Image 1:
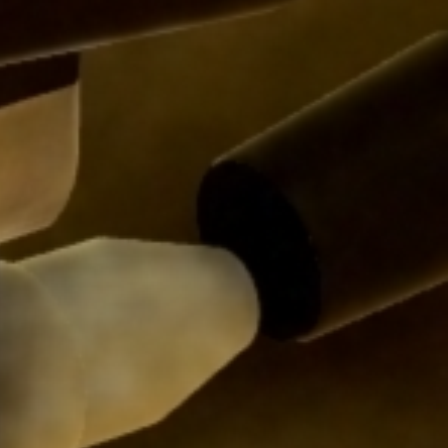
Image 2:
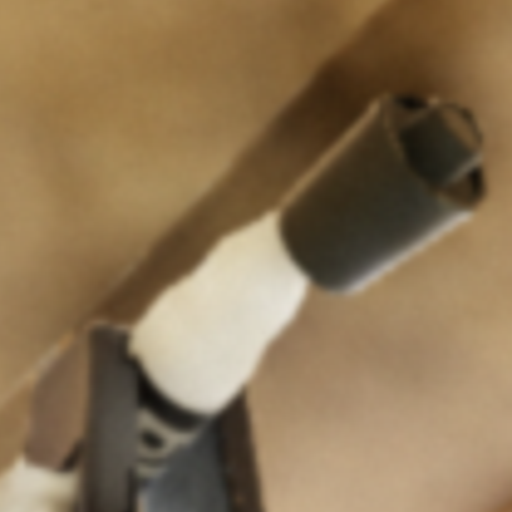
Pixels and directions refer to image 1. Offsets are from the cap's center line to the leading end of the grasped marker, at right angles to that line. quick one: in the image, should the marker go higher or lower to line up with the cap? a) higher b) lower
a
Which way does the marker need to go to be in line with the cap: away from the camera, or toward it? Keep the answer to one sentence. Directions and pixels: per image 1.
It needs to go toward the camera.
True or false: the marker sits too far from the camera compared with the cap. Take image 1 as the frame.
True
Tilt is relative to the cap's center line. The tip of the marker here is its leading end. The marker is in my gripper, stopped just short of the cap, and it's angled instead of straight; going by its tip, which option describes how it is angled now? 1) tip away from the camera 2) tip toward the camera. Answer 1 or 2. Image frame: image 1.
1
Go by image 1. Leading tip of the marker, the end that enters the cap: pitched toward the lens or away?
Away
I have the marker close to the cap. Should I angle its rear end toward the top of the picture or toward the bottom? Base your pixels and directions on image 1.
Bottom
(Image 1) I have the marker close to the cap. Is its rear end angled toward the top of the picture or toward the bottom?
Top
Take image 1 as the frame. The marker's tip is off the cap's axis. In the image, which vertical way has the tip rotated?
Down
